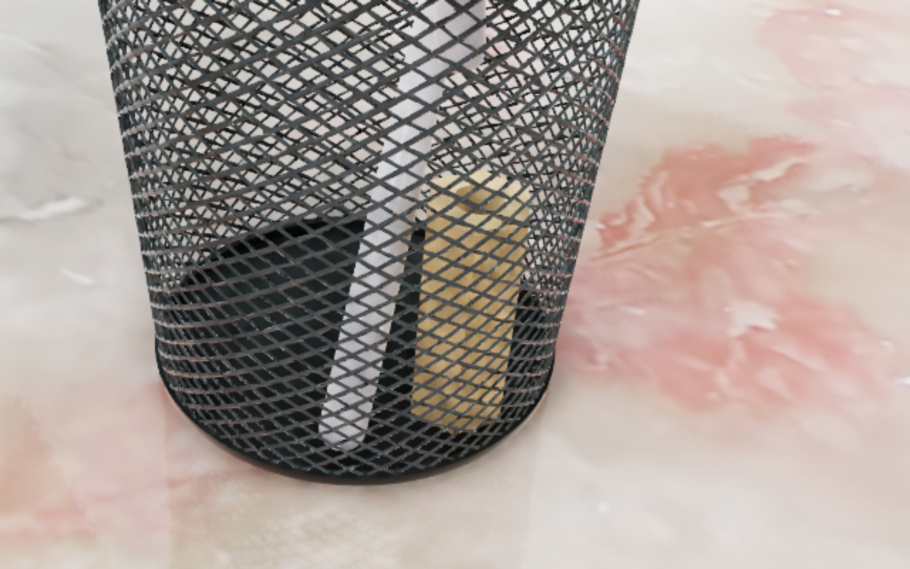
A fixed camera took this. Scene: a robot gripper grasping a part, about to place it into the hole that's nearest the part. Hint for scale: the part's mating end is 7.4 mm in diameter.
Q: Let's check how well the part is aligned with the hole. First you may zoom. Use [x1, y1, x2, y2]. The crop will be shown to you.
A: [300, 0, 580, 280]
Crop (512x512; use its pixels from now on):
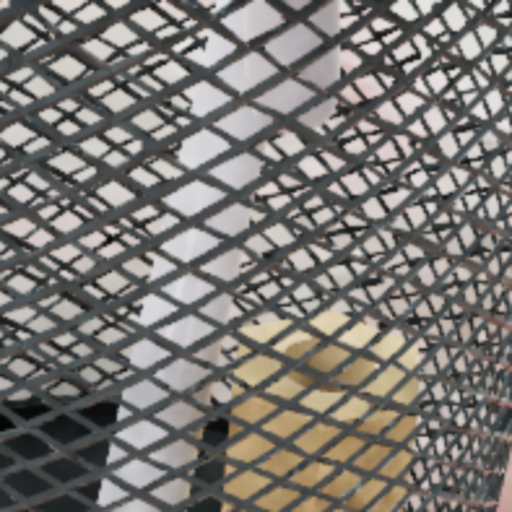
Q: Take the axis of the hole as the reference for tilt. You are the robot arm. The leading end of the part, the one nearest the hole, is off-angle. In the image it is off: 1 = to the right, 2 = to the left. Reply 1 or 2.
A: 1
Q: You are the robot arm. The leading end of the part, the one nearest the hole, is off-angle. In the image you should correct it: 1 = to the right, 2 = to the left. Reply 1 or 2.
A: 2
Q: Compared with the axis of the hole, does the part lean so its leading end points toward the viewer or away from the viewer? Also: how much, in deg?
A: 1° away
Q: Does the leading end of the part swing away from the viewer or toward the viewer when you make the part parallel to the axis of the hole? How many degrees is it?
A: 1° toward
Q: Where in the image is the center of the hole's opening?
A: (328, 364)
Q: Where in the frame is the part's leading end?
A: (293, 129)
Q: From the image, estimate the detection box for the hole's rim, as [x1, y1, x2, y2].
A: [279, 338, 376, 392]
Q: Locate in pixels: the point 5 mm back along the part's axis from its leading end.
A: (292, 72)
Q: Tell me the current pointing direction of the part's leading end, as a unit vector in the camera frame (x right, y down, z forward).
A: [0.01, 0.78, 0.62]
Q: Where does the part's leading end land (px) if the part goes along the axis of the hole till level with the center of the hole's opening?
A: (271, 359)
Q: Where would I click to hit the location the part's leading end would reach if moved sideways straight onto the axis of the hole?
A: (355, 136)
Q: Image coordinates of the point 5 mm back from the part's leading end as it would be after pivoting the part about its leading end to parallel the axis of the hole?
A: (299, 72)
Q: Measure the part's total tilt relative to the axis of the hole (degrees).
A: 6
